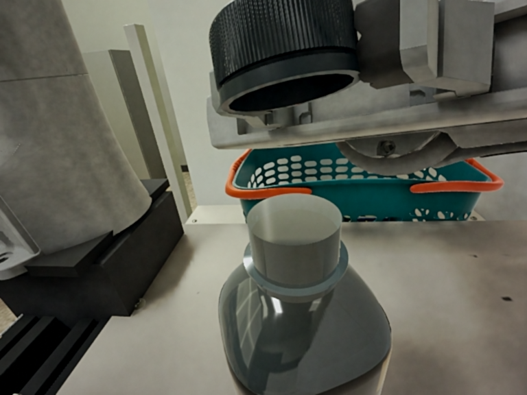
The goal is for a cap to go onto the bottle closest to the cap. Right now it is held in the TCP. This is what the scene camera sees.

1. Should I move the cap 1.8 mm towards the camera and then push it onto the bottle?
Not yet. Swing the cap's upper end 7 deg right and 17 deg towards the camera, pivoting on its lower end. Then make that move, and push it straight on.
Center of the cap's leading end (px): [289, 96]
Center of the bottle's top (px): [293, 215]
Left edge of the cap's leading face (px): [223, 111]
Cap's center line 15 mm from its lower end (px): [279, 39]
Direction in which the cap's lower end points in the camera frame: [0.19, 0.97, 0.17]
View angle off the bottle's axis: 57 deg
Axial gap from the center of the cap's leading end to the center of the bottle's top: 38.6 mm
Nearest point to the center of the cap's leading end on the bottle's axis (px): [288, 97]
